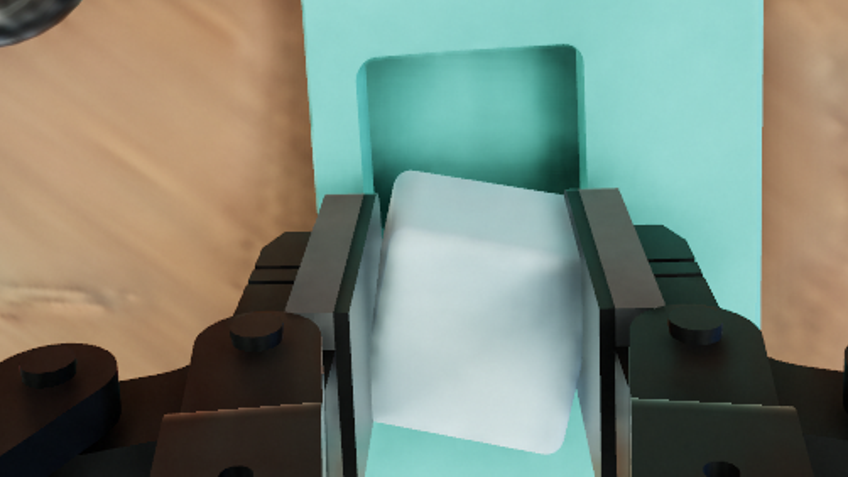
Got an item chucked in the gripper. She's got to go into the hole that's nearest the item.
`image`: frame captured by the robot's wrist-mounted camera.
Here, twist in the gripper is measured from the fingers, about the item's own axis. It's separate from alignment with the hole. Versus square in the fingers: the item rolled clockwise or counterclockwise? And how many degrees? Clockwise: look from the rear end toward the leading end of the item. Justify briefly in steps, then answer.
Across its leading end, its midline runs from [379, 248] to [564, 287]
Square in the fingers, that would run from [378, 269] to [566, 266]
So it's rolled about 14° clockwise
=> Clockwise, 14°
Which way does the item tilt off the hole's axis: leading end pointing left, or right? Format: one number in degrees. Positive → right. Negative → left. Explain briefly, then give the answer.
Leading end at [472, 268]
20 mm back along its center line: [472, 341]
If it were straight, that would be at [471, 343]
The difference has a component of 1.0 px right
At about 8.62 px/mm, that's 1.0 / 8.62 = 0.1 mm
Its rear end leans asin(0.1 / 20) = 0° that way
=> 0
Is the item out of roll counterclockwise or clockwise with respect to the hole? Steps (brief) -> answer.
Across its leading end, its midline runs from [379, 248] to [564, 287]
Matched to the hole, that would run from [378, 270] to [566, 265]
So it's rolled about 14° clockwise
=> Clockwise
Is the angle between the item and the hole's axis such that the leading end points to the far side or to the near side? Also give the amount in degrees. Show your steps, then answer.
If it were straight, the item would be seen about 25° from end-on
It's seen about 25° from end-on
Its rear end leans 25 - 25 = 0°
=> 0°
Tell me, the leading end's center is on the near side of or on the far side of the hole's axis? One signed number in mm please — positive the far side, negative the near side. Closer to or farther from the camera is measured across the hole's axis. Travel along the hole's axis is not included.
13.2
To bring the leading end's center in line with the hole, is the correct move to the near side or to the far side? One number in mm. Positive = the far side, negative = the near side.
-13.2
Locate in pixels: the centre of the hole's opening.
[473, 161]
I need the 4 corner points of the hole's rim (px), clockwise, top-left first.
[353, 52], [584, 43], [589, 267], [368, 273]
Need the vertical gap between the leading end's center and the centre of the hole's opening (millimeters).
4.4 mm
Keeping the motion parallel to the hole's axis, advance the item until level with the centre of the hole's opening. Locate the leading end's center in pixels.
[472, 253]
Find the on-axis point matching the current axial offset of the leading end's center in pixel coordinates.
[473, 173]
